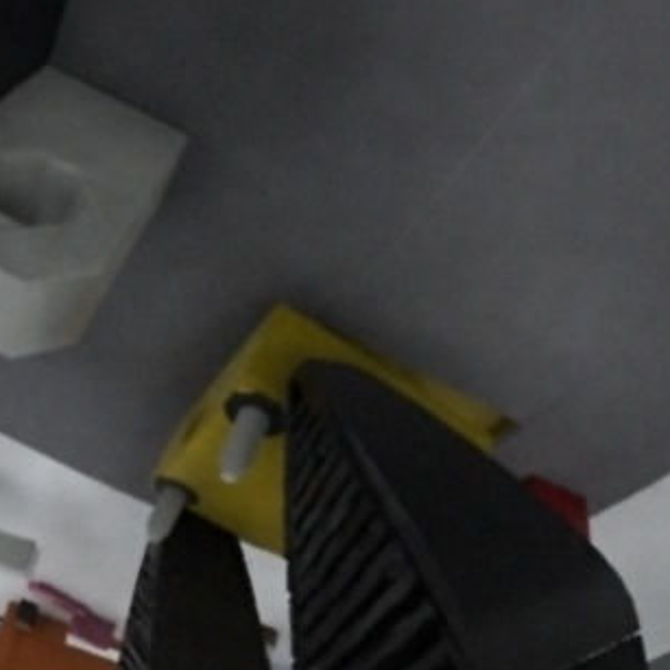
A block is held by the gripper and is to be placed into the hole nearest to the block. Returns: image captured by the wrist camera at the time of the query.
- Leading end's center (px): (324, 426)
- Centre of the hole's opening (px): (363, 437)
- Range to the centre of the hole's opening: 12.6 cm
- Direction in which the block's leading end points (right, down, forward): [0.30, -0.62, 0.73]
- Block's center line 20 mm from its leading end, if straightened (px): (309, 517)
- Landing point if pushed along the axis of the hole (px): (328, 405)
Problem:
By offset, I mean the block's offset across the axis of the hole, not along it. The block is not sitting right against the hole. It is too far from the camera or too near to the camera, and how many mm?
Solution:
Too near to the camera, by 9.6 mm.
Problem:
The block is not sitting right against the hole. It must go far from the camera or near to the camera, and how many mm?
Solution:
Far from the camera, by 9.6 mm.
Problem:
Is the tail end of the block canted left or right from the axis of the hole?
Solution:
Left
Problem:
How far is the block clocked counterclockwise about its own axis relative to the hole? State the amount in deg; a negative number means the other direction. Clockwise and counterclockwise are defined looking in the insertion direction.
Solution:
-0.9
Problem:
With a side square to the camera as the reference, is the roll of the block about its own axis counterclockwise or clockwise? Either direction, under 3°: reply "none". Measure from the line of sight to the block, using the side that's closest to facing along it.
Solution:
Clockwise
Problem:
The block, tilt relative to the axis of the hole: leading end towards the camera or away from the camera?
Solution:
Away
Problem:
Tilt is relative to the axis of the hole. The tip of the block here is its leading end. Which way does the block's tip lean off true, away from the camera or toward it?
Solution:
Away
